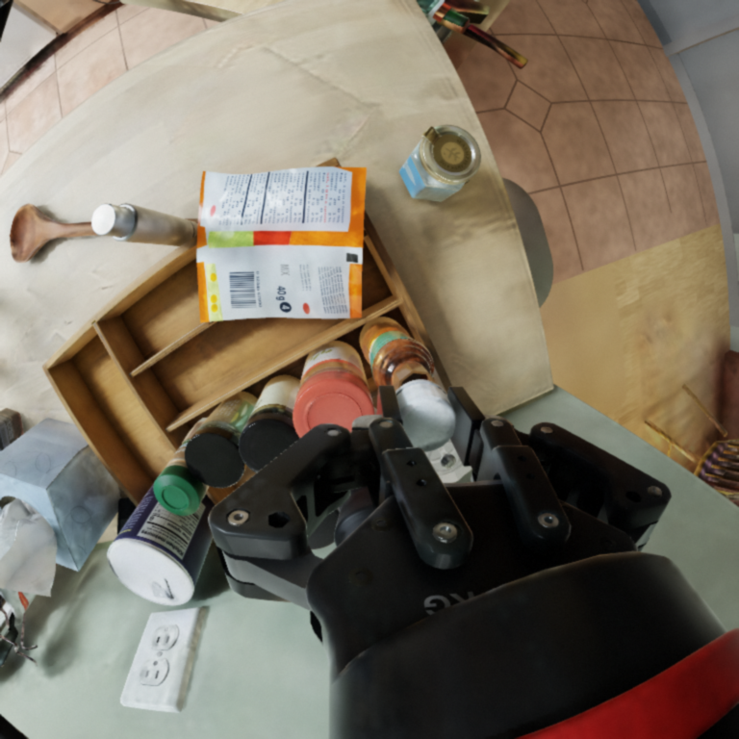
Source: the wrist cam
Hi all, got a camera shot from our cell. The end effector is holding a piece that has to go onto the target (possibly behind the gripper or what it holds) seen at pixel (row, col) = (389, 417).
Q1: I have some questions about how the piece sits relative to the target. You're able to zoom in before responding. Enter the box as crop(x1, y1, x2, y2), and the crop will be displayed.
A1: crop(350, 340, 480, 470)
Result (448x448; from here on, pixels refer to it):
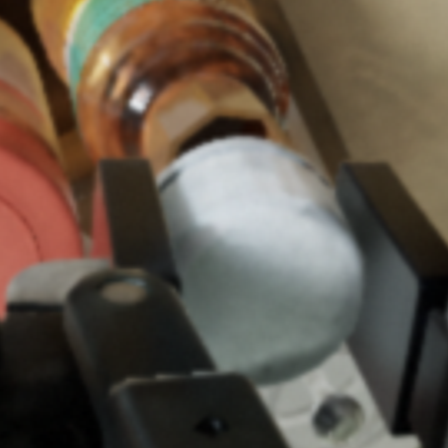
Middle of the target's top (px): (231, 173)
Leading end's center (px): (237, 236)
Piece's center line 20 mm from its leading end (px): (263, 296)
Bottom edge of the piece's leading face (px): (231, 330)
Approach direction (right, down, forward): [-0.10, -0.28, 0.95]
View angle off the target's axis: 24°
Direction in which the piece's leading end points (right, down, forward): [-0.04, -0.28, 0.96]
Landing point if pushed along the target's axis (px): (188, 156)
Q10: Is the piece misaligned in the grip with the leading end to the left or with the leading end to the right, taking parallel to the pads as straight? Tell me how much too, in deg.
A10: 0°
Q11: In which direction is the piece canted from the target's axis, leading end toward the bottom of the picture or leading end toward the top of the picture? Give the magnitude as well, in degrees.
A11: 0°
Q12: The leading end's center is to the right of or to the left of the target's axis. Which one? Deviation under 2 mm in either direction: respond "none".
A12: Left
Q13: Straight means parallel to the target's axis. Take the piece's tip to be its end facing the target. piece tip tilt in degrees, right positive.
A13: 4
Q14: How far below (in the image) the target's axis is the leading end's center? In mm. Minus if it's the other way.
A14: -3
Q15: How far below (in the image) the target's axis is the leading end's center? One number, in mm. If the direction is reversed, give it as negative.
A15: -3
